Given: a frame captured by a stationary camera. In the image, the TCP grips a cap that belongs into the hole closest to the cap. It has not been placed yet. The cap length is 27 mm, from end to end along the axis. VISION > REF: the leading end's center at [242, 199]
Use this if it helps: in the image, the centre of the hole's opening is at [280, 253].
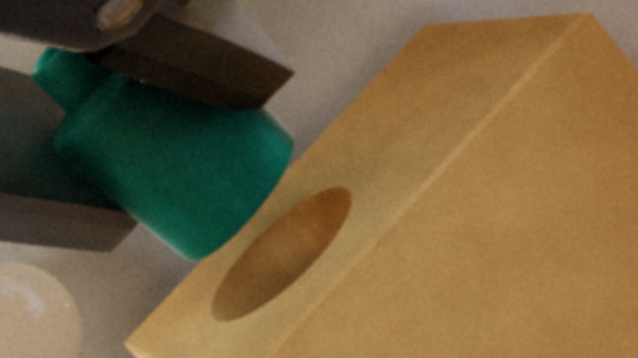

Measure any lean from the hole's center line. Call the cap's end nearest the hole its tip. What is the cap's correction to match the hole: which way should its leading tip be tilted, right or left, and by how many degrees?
Left, 5 degrees
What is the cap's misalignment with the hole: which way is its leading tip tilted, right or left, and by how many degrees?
Right, 5 degrees
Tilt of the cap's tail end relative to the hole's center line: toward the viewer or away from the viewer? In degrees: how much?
1° away
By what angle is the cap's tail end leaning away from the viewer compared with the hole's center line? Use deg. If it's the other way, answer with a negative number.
+1
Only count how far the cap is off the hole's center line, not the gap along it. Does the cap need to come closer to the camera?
Yes.
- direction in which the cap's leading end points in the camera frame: [0.73, 0.62, 0.27]
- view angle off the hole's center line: 70°
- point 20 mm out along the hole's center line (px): [160, 123]
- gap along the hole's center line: 5.6 mm
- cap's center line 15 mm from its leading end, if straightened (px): [154, 103]
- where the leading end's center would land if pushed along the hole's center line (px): [274, 234]
